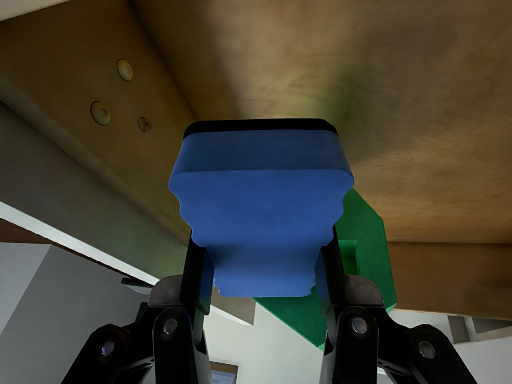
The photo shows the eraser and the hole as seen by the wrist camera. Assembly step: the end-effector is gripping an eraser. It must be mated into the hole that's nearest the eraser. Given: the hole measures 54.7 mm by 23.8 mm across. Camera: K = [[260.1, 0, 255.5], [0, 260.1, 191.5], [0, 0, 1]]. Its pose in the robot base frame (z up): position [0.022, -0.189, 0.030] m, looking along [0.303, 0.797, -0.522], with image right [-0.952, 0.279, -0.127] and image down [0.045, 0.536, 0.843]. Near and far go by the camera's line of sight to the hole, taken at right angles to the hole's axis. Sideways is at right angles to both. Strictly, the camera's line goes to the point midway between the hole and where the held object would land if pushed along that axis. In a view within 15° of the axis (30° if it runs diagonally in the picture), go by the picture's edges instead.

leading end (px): (264, 278)
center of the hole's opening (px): (315, 256)
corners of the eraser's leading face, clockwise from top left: (229, 261), (300, 260), (303, 297), (226, 297)
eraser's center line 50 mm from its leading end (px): (263, 238)
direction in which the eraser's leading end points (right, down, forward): [0.04, 0.63, 0.78]
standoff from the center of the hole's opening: 16.7 mm
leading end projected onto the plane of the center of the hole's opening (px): (271, 285)
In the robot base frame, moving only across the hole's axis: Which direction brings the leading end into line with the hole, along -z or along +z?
-z
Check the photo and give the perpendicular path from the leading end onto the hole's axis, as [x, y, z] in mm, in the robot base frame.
[-28.3, 0.0, -20.1]
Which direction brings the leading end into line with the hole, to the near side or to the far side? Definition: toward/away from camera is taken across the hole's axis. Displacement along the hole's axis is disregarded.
far side
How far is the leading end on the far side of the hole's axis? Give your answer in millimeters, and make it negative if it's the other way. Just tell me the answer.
-1.8
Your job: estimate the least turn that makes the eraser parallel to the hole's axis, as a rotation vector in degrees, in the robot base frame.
[-7, 0, 13]
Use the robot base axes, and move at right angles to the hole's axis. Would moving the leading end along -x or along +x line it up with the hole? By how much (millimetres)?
-x, 28.3 mm
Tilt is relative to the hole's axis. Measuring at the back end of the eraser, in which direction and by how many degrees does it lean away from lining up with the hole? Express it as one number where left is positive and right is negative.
-15°
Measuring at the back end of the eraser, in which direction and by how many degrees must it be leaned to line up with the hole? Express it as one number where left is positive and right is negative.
+15°
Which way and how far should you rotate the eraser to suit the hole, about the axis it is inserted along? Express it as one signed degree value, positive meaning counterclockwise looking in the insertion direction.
-6°
